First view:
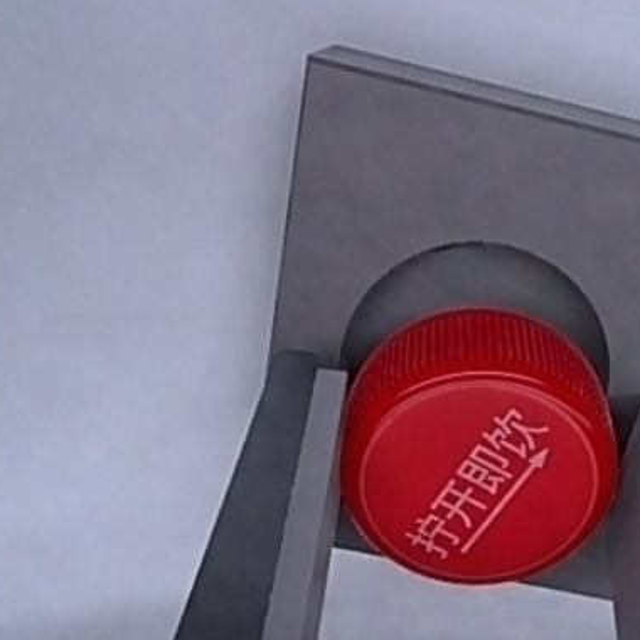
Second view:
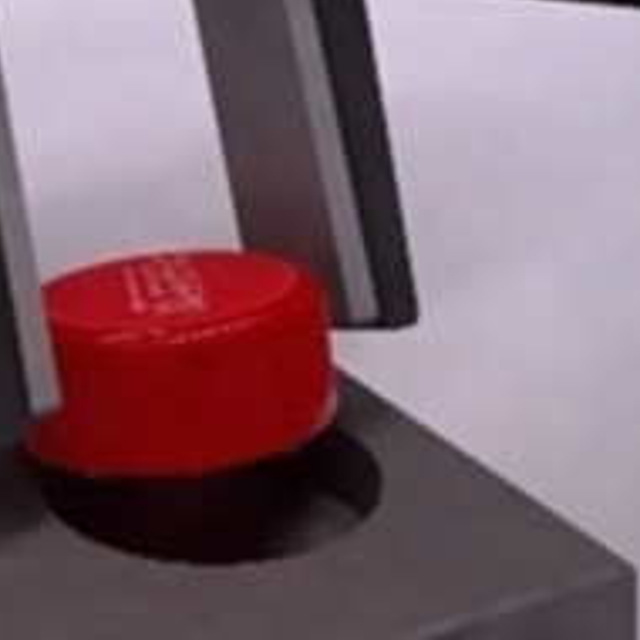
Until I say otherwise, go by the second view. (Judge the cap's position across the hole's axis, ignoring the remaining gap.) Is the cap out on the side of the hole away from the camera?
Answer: Yes
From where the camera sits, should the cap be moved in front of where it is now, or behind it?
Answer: in front
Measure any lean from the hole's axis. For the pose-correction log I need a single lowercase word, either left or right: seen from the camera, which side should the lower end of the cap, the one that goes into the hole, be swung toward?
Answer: left
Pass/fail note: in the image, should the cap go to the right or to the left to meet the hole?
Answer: To the right
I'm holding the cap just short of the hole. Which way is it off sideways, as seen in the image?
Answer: Left.
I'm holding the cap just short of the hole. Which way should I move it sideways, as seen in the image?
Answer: Right.
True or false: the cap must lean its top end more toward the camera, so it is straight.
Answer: True
